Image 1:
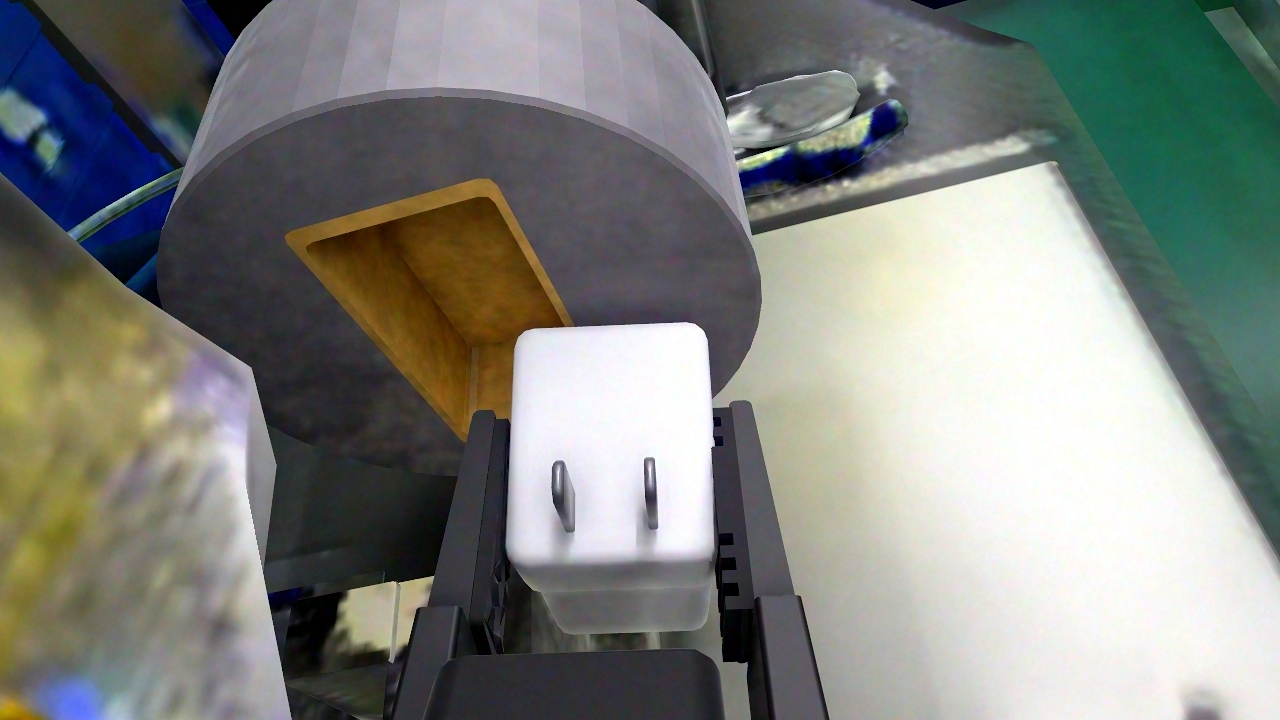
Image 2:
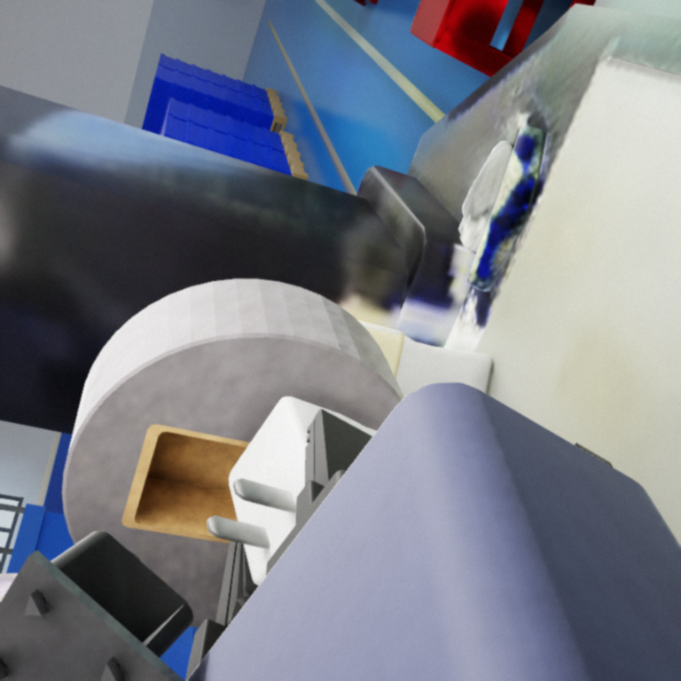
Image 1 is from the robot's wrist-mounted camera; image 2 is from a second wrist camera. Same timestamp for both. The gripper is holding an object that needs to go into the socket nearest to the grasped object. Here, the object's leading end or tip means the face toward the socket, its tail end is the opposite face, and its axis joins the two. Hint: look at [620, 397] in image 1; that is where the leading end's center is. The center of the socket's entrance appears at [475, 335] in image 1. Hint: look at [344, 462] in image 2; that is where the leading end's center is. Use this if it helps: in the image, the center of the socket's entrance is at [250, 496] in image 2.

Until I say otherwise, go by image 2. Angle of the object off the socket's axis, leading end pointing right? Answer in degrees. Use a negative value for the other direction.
-5.7
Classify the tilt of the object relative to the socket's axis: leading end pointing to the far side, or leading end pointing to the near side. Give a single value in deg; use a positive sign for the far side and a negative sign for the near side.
-9.2
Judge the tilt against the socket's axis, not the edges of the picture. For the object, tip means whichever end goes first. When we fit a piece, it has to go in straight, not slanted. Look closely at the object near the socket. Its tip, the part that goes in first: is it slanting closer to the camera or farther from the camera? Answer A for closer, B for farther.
A
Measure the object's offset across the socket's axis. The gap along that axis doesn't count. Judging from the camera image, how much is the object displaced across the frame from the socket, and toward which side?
29 mm toward the right
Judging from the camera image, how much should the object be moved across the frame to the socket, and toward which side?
29 mm toward the left
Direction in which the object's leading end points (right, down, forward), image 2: [-0.28, -0.55, 0.79]
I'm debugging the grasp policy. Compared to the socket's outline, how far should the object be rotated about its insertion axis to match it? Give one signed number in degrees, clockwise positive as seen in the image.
-13.0°
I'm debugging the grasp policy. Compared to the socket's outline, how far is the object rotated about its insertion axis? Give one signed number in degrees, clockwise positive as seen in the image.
13.0°
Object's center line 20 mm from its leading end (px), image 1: [622, 492]
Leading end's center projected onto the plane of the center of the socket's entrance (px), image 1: [619, 372]
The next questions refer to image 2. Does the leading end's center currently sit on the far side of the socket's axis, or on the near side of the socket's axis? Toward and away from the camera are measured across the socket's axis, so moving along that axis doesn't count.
Near side
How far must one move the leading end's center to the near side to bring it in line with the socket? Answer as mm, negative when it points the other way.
-10
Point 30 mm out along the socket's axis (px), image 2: [258, 563]
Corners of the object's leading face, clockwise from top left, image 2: [283, 391], [452, 451], [395, 521], [225, 474]
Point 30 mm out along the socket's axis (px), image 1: [468, 472]
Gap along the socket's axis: 6 mm
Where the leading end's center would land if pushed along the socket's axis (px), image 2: [340, 450]
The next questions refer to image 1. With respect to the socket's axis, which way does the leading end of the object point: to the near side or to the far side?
Near side
